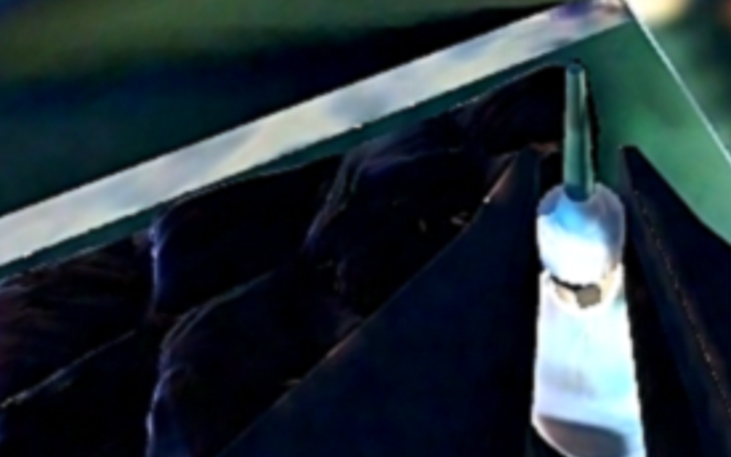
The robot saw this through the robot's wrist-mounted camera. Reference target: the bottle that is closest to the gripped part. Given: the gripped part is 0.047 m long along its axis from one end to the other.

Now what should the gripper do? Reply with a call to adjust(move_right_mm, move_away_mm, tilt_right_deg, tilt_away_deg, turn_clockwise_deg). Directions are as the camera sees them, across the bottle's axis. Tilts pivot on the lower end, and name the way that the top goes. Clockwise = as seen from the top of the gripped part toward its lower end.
adjust(-1.7, 0.5, -8, 3, 0)
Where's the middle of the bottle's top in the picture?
(577, 260)
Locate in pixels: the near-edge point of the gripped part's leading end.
(595, 285)
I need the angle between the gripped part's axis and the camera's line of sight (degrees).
29
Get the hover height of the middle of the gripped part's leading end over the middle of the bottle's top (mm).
6
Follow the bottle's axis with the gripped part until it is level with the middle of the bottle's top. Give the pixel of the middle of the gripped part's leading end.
(586, 259)
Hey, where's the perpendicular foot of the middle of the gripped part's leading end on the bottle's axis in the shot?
(572, 245)
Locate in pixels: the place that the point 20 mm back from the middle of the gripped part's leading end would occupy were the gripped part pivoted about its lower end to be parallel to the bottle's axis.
(560, 183)
